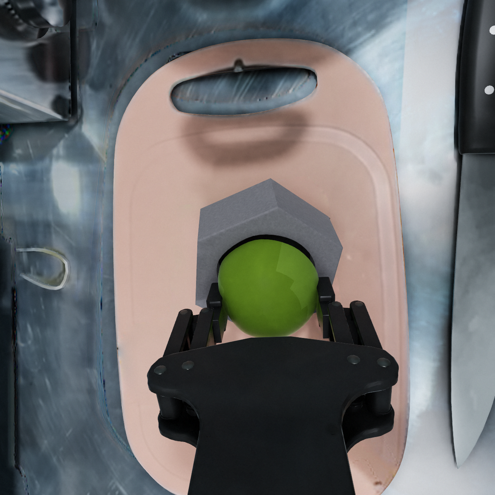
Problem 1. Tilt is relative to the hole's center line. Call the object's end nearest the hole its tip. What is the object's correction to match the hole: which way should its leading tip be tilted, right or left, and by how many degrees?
Left, 8.3 degrees
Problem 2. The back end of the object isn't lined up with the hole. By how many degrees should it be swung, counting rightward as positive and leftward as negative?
+8.3°
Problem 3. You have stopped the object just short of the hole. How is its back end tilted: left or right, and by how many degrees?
Left, 8.3°
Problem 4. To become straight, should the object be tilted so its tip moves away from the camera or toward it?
It should be tilted so its tip moves toward the camera.
